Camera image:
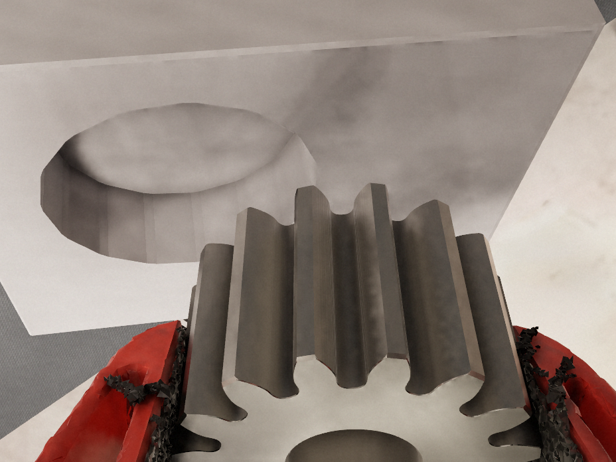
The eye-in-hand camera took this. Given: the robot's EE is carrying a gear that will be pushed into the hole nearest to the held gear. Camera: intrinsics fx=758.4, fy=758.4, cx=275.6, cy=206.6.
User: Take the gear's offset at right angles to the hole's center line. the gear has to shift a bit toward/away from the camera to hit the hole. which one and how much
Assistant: away, 2.3 mm

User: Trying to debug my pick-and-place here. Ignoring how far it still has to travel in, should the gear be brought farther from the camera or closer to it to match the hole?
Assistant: Farther

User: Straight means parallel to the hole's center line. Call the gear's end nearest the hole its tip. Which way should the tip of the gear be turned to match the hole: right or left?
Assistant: Left

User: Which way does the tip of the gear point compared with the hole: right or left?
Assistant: Right

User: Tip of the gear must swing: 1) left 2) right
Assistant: 1

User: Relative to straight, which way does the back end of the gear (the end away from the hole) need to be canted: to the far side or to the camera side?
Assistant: Far side

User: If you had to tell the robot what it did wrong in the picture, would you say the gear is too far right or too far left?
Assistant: I'd say it's too far right.

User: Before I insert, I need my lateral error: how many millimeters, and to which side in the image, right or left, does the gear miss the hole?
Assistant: 21.4 mm, right

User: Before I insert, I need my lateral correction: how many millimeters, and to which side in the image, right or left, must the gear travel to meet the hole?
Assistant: 21.4 mm, left
